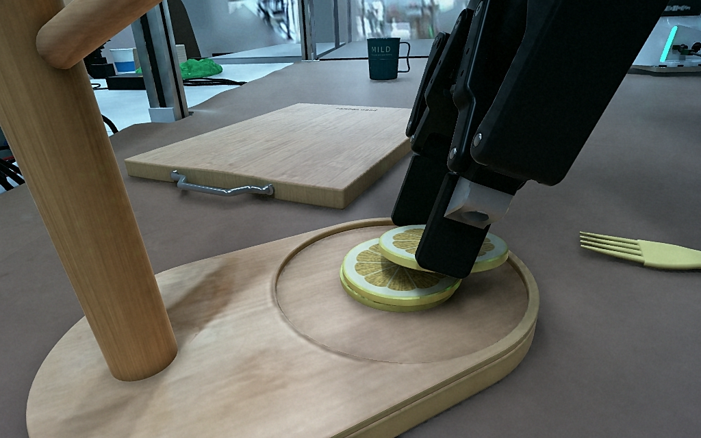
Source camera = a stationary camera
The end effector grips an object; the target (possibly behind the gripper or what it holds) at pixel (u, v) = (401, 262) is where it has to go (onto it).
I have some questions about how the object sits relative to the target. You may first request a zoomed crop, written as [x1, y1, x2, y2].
[240, 50, 600, 410]
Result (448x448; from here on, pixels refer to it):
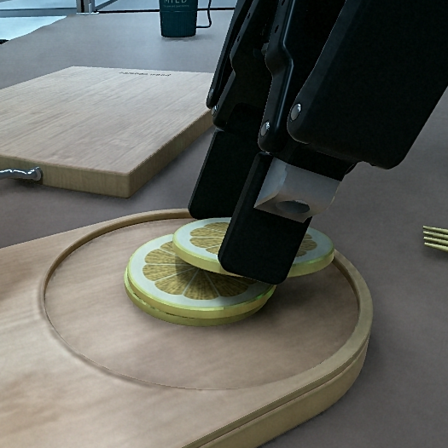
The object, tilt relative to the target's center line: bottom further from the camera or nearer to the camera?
Nearer
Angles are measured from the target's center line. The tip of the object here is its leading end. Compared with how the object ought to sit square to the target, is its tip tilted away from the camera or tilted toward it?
Toward it
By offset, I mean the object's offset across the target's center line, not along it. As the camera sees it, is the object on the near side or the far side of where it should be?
the near side
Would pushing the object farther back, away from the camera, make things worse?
No
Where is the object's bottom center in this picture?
(250, 248)
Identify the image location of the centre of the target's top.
(201, 264)
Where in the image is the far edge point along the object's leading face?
(248, 226)
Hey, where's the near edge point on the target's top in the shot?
(195, 309)
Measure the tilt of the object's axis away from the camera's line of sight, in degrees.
70.9°
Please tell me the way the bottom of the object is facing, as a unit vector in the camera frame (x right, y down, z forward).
[0.01, 0.97, 0.26]
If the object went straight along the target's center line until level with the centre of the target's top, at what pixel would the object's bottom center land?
(248, 271)
